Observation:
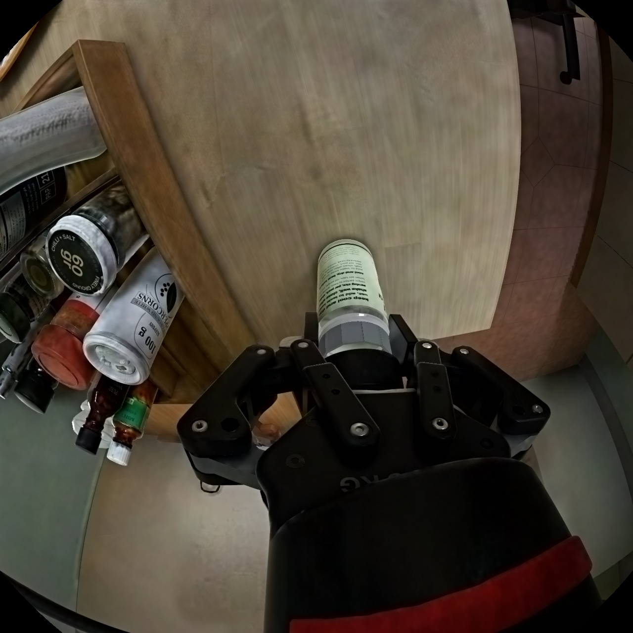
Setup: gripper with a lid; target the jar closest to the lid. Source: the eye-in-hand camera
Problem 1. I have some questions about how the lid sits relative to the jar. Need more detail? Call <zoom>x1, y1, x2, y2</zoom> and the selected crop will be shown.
<zoom>290, 300, 420, 430</zoom>
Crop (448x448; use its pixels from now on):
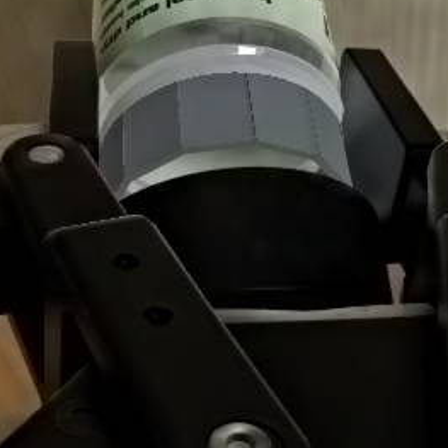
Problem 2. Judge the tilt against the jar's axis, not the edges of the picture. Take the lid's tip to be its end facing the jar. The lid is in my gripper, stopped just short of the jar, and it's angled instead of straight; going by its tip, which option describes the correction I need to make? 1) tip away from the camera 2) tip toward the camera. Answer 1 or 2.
1
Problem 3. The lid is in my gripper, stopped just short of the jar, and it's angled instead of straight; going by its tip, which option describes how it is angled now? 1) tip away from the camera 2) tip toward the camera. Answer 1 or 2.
2
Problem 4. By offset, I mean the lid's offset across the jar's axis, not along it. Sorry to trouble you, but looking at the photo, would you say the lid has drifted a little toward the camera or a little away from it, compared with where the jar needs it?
toward
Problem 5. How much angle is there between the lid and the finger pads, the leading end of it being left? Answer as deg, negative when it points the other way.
0.0
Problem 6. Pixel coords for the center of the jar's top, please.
[229, 224]
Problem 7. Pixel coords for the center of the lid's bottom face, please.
[230, 249]
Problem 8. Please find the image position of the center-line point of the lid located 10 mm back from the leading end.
[235, 305]
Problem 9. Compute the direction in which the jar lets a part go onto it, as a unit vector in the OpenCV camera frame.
[0.01, -0.69, 0.72]
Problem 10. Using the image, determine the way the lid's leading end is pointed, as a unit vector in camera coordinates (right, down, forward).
[-0.01, -0.76, 0.65]
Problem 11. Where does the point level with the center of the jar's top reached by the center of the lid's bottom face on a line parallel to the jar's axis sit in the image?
[226, 217]
